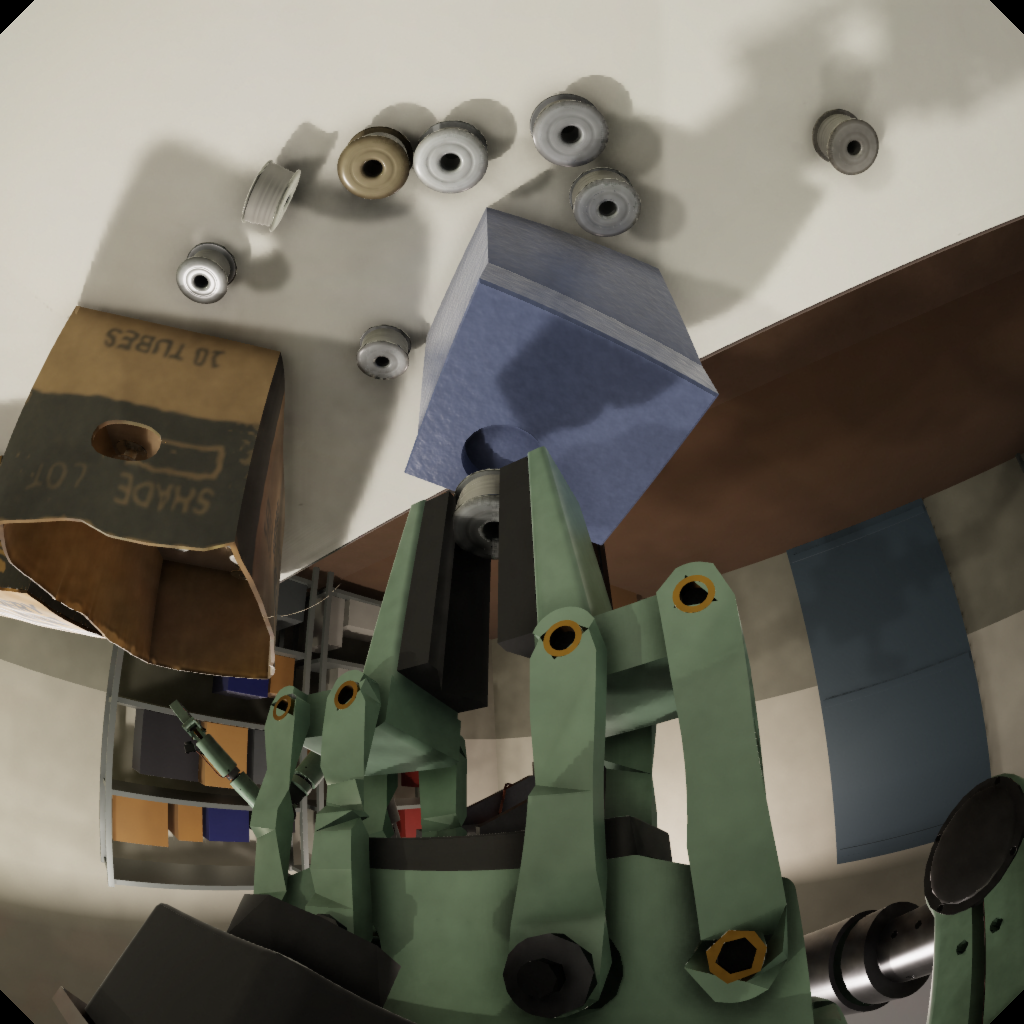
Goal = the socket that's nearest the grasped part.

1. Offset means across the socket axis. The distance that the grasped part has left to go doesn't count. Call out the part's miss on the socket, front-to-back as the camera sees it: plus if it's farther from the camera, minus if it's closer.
-2 mm

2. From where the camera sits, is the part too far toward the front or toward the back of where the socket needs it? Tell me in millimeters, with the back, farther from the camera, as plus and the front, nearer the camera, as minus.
-2 mm

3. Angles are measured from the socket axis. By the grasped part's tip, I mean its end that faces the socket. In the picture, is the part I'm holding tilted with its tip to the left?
Yes

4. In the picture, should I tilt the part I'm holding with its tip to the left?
No

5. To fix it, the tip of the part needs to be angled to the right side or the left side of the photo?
It needs to be angled to the right side.
